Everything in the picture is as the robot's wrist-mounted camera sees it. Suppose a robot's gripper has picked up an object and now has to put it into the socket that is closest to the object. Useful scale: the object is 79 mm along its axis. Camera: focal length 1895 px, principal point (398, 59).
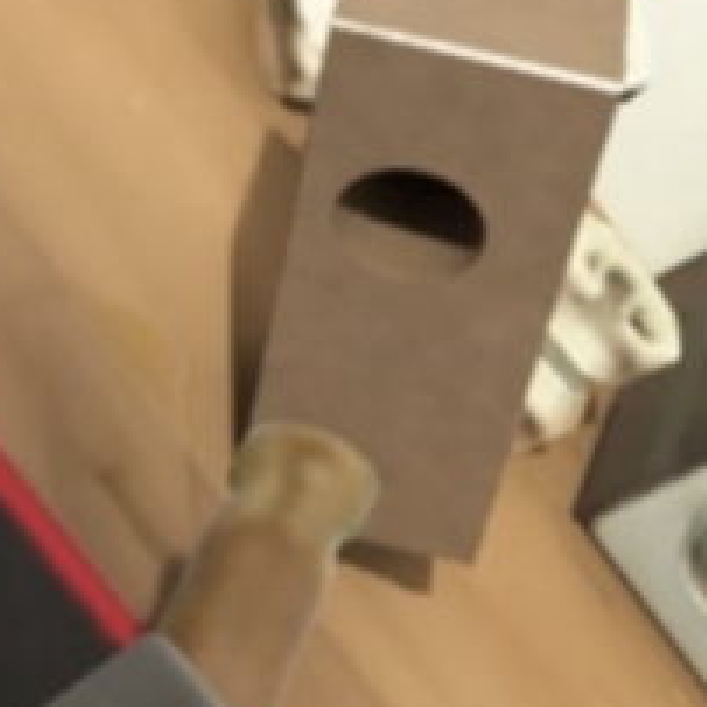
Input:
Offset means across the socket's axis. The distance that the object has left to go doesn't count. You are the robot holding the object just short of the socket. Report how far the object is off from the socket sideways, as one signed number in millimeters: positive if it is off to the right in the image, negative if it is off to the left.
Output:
-5 mm
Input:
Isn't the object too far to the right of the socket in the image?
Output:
No
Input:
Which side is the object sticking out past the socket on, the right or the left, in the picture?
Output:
left
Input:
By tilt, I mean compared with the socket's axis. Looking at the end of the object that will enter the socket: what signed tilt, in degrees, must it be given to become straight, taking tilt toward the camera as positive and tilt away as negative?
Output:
-4°
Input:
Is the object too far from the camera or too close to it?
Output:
Too close to the camera, by 7 mm.
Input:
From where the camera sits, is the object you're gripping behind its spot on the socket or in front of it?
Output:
In front
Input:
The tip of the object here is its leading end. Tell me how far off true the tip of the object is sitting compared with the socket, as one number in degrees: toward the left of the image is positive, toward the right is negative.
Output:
-8°
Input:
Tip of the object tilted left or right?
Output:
Right
